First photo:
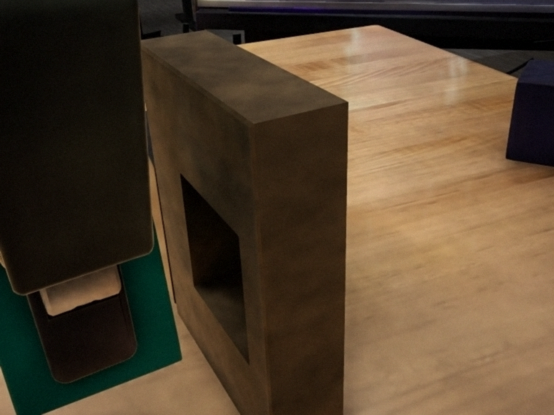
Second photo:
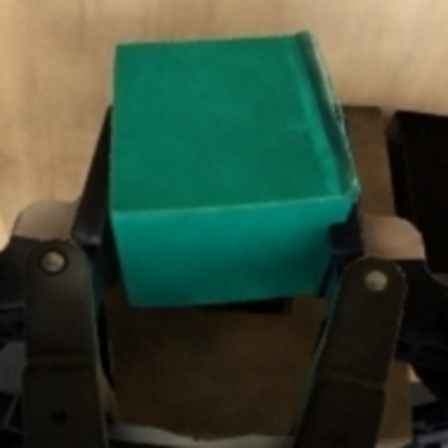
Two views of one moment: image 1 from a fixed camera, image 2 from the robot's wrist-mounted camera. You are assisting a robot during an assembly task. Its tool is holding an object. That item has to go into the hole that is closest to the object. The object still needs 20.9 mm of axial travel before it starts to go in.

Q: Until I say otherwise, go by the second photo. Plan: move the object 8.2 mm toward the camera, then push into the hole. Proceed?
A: Not yet. That move goes the wrong way. Roll the object 11° clockwise, as seen from its tail end. Shift the object 8.2 mm away from the camera. Then push it straight in.
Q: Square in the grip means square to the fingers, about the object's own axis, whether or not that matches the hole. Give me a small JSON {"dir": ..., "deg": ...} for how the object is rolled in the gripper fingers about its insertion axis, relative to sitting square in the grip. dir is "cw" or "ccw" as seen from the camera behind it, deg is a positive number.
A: {"dir": "ccw", "deg": 9}
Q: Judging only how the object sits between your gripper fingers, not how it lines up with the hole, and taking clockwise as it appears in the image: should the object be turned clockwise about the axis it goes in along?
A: Yes
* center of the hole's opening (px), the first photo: (212, 265)
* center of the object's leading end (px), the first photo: (145, 263)
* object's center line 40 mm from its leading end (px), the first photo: (4, 306)
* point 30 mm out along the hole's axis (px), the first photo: (120, 295)
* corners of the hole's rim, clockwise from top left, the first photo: (178, 171), (238, 236), (249, 366), (194, 287)
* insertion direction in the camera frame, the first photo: [0.88, -0.26, 0.39]
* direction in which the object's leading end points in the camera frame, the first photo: [0.88, -0.26, 0.40]
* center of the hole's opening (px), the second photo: (216, 236)
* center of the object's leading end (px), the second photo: (218, 224)
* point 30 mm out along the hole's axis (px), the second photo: (222, 178)
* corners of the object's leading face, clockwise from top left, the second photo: (129, 159), (289, 149), (322, 292), (129, 308)
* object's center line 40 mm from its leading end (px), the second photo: (224, 125)
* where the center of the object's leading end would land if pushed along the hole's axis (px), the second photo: (214, 260)
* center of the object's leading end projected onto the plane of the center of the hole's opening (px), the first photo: (210, 243)
